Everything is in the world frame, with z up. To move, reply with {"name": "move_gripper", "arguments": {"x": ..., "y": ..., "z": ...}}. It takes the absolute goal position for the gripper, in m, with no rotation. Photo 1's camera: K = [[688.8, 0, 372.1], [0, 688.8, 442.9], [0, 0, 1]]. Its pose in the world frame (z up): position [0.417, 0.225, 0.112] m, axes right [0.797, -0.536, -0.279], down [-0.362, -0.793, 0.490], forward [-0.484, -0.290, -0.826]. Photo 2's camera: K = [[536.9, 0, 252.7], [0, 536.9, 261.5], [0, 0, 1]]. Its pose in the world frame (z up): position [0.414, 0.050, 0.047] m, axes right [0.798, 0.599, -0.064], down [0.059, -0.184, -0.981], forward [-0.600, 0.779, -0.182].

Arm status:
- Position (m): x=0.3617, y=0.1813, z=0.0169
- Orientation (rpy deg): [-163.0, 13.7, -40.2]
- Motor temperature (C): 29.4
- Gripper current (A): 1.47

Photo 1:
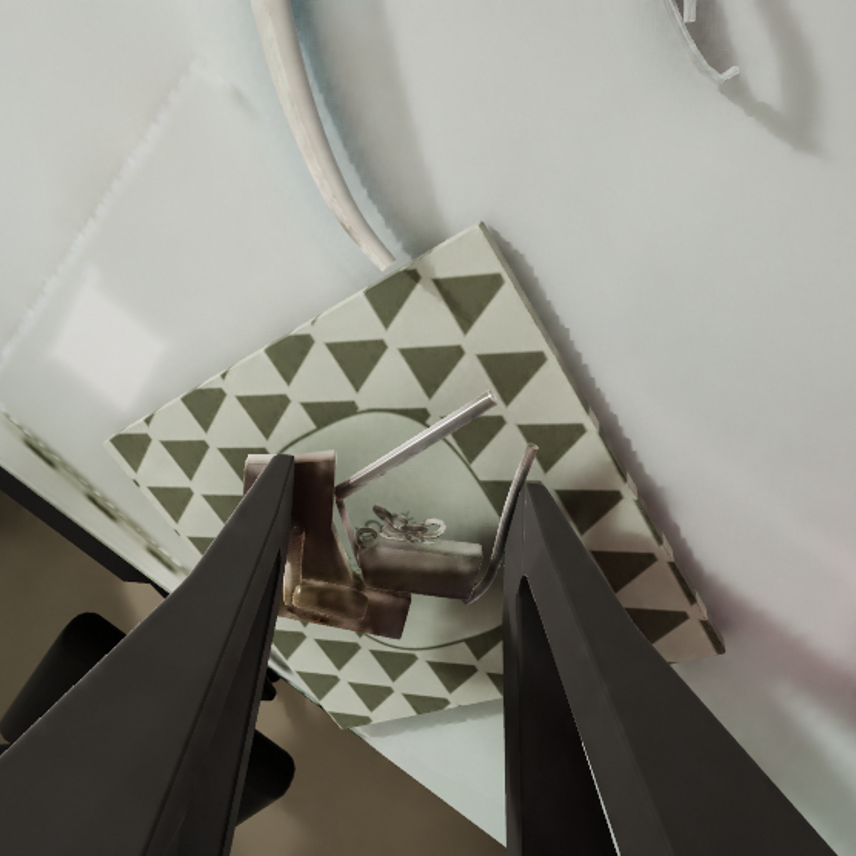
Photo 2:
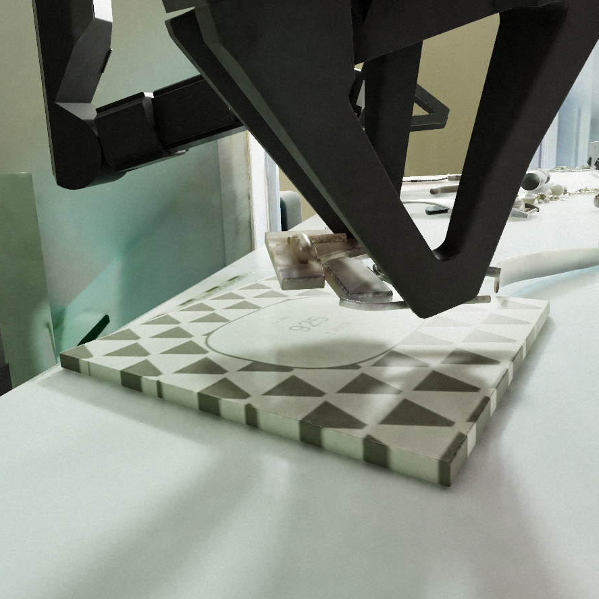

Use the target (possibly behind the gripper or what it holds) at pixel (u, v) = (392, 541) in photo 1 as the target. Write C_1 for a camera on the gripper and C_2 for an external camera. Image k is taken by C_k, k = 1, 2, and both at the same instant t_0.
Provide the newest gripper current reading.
1.47 A
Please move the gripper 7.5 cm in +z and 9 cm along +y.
{"name": "move_gripper", "arguments": {"x": 0.3617, "y": 0.2713, "z": 0.0919}}
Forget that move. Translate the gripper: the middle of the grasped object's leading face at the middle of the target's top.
{"name": "move_gripper", "arguments": {"x": 0.3545, "y": 0.1703, "z": 0.0040}}
